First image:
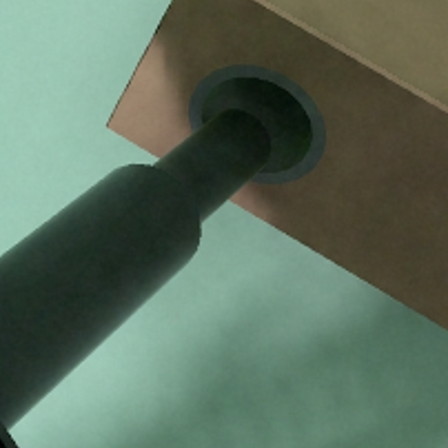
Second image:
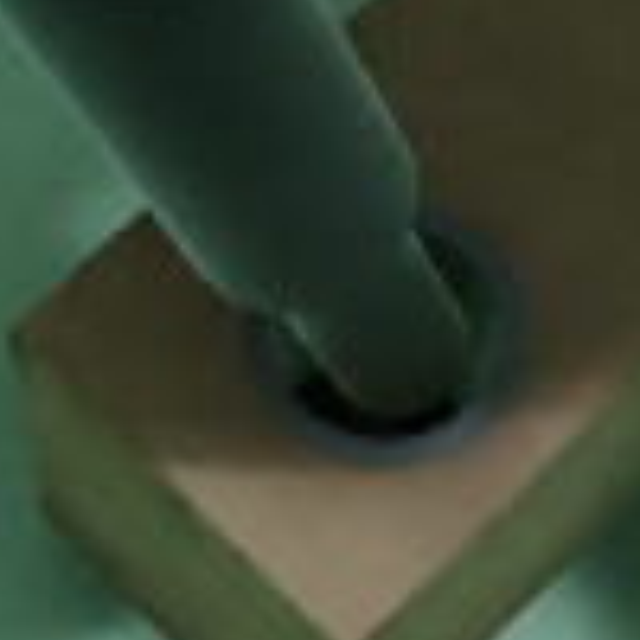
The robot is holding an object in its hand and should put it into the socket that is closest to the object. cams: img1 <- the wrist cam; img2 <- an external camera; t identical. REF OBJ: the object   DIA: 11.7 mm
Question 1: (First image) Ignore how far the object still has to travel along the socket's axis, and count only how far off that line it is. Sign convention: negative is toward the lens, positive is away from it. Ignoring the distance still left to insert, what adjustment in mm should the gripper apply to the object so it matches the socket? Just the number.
-1.9

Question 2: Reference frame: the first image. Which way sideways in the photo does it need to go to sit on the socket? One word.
right

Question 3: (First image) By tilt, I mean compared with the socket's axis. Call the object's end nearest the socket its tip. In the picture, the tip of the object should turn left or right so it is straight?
left

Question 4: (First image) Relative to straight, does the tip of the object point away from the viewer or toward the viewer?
away
